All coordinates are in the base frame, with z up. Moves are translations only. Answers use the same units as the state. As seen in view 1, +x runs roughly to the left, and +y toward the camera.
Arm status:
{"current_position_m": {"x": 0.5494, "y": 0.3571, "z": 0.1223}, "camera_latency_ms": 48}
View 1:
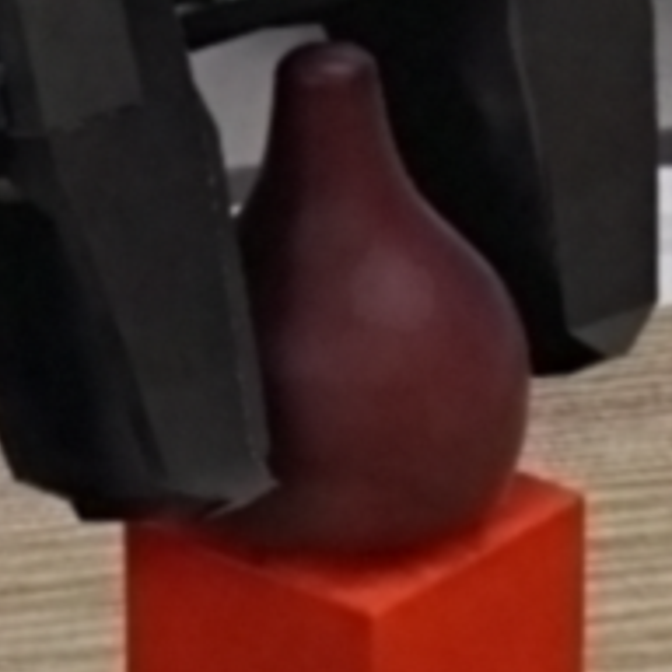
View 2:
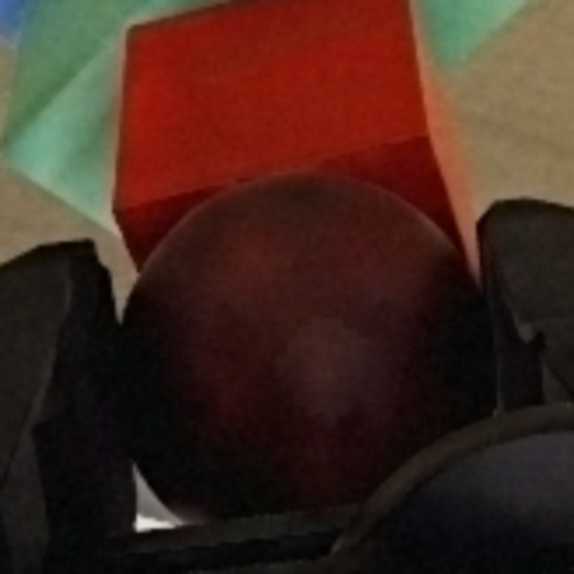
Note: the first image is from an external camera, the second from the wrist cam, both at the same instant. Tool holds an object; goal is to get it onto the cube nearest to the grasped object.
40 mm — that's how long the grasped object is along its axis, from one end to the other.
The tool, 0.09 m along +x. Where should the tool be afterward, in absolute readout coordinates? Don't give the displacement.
{"x": 0.6394, "y": 0.3571, "z": 0.1223}

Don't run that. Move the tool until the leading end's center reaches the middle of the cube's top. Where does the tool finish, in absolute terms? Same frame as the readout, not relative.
{"x": 0.5488, "y": 0.3569, "z": 0.1207}
